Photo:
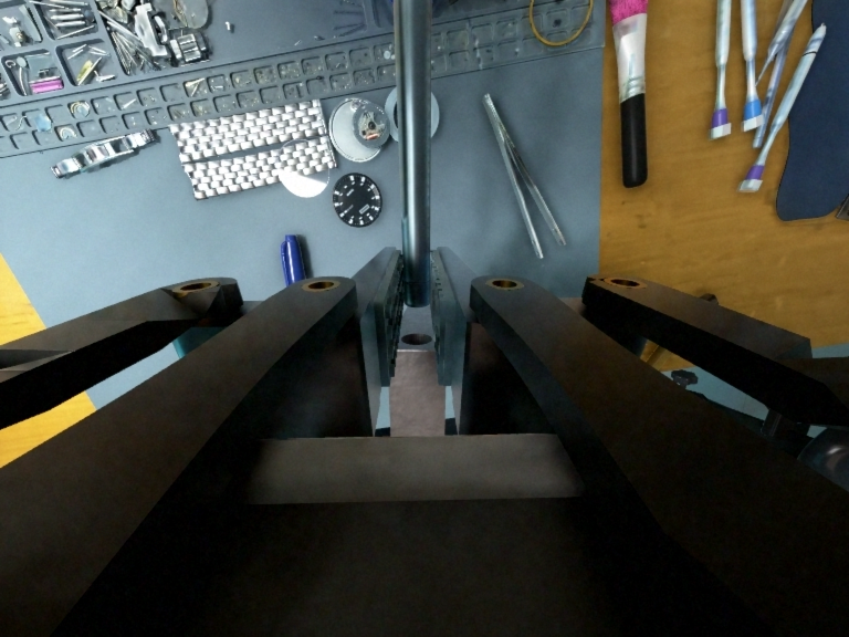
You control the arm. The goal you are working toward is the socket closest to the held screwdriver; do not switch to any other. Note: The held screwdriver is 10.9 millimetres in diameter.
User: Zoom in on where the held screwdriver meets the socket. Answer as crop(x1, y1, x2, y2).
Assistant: crop(280, 210, 470, 400)
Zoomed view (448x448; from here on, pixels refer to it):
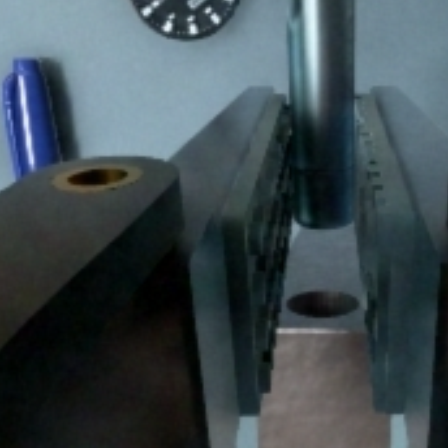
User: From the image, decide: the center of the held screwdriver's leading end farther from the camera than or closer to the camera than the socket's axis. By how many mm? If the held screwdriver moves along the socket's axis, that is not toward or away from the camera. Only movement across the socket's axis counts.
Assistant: 0.0 mm
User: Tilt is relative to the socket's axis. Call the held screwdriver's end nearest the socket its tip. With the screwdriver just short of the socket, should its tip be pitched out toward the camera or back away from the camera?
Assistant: Out toward the camera
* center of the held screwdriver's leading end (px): (324, 219)
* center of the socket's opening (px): (322, 303)
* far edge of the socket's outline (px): (322, 290)
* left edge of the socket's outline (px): (285, 303)
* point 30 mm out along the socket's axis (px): (321, 142)
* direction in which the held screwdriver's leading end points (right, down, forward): [0.00, 0.91, 0.41]
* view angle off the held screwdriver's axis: 69 deg
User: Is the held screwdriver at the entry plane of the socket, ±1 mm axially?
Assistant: no
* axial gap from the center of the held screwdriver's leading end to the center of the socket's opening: 16.3 mm
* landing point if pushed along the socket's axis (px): (324, 303)
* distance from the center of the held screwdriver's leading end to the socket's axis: 0.4 mm
